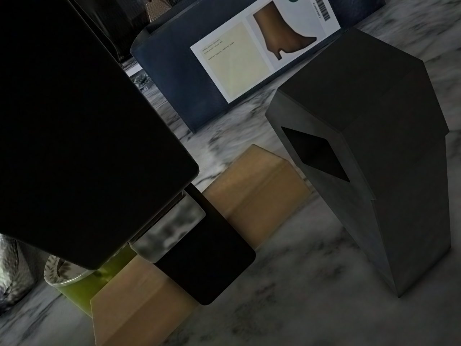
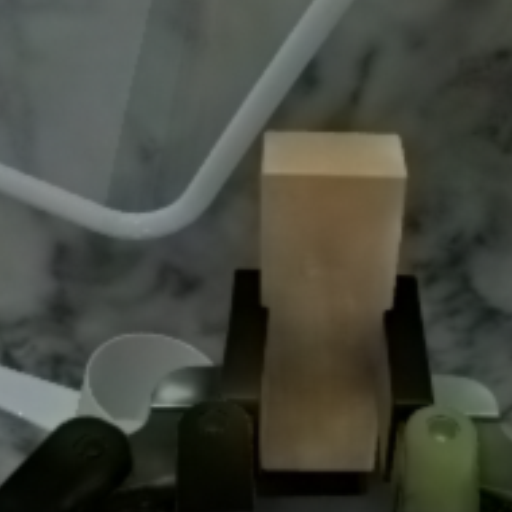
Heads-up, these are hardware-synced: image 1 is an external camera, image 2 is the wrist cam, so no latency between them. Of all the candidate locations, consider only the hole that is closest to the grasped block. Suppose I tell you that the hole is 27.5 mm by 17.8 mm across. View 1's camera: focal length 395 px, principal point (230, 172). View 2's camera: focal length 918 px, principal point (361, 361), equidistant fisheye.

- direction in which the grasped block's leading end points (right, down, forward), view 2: [-0.07, 0.73, 0.68]
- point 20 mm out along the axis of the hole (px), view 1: (268, 191)
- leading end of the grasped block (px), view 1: (281, 166)
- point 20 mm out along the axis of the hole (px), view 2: (309, 412)
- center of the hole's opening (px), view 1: (313, 152)
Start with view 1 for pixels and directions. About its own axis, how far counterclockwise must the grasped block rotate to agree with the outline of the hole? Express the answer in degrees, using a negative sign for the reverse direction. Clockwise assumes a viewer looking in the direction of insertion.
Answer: 1
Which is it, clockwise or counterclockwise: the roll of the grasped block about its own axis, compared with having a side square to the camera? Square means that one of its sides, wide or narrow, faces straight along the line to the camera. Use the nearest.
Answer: clockwise
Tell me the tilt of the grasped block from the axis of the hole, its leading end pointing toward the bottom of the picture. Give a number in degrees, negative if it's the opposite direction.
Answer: -3
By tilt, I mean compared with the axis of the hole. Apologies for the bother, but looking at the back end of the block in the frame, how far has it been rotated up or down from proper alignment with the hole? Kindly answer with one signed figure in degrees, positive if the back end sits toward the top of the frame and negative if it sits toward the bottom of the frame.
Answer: -3°
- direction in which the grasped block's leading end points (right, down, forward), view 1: [0.72, -0.69, 0.10]
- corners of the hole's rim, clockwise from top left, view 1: (280, 125), (326, 139), (351, 183), (302, 163)
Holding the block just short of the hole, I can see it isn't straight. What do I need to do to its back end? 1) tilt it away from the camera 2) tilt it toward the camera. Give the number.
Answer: 2
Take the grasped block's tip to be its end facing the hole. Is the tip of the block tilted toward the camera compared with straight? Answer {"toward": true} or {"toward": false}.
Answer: {"toward": true}
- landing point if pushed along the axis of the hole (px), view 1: (306, 144)
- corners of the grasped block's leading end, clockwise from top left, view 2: (263, 422), (369, 423), (373, 472), (262, 471)
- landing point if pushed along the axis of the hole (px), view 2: (316, 475)
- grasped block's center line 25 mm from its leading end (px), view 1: (226, 219)
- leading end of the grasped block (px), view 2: (317, 447)
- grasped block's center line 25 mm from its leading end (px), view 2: (321, 366)
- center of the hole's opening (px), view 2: (308, 465)
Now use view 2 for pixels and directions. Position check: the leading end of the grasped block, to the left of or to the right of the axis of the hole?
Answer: right
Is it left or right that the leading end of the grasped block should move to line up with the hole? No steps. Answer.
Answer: left
